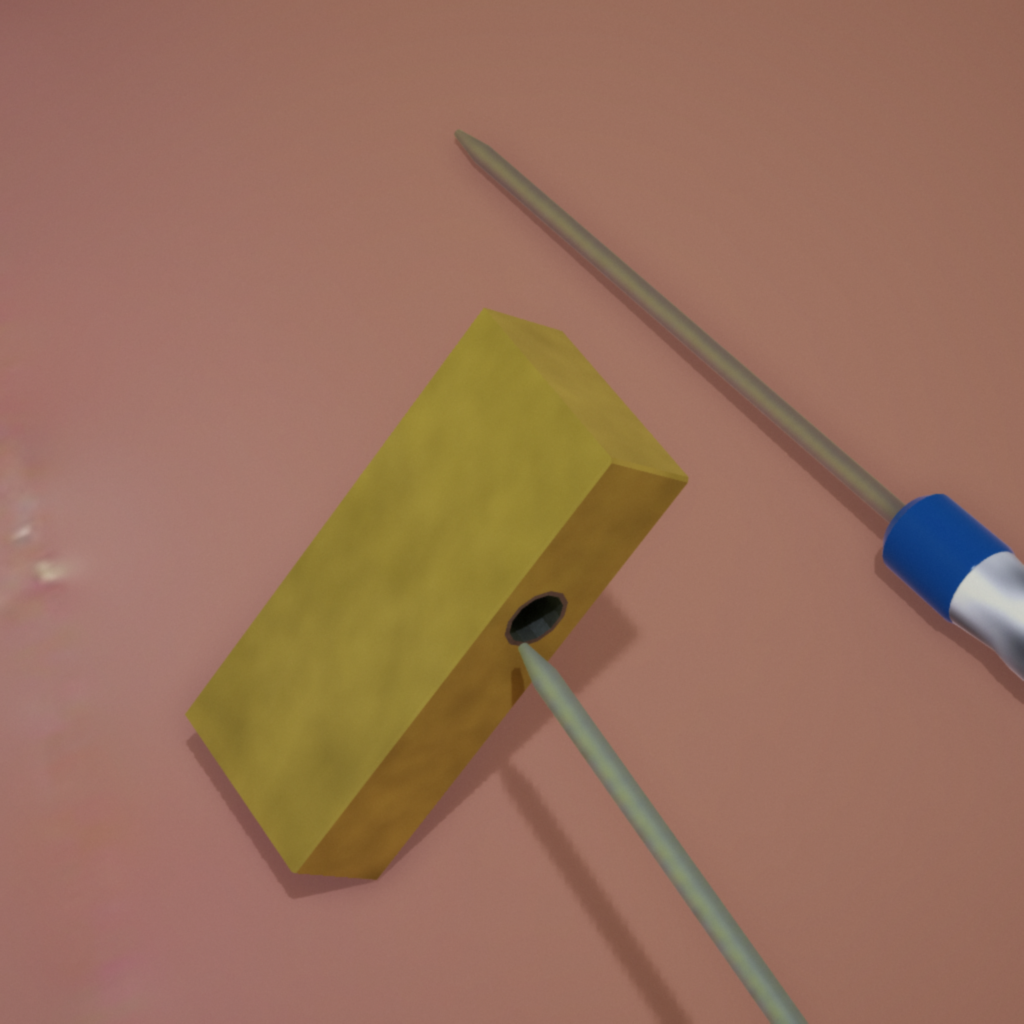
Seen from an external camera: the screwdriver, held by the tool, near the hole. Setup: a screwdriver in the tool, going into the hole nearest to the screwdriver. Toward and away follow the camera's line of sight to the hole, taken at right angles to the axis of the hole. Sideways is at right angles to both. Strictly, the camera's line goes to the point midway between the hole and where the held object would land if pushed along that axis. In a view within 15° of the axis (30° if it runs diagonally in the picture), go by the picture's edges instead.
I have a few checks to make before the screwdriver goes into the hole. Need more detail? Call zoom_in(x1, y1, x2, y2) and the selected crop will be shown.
zoom_in(390, 520, 640, 770)
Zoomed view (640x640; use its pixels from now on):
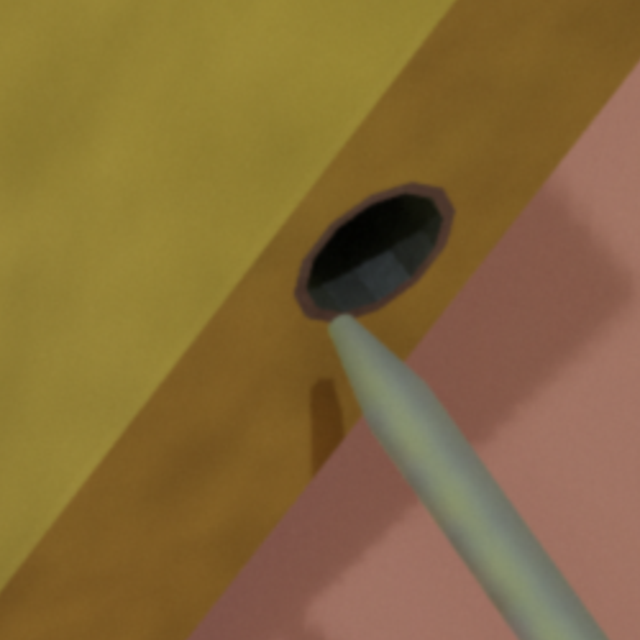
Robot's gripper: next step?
Swing the screwdriver's tail end 2 deg right and 3 deg to the far side, pivoting on its leading end. Move the screwdriver 4 mm right and 2 mm to the far side. Then slide it straight in.
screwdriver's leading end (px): (340, 324)
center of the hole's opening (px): (374, 253)
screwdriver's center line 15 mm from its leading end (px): (467, 505)
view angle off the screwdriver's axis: 55 deg
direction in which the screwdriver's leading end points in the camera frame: [-0.47, -0.65, 0.60]
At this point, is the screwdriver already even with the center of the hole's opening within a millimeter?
no
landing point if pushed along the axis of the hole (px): (307, 282)
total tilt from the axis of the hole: 4 deg
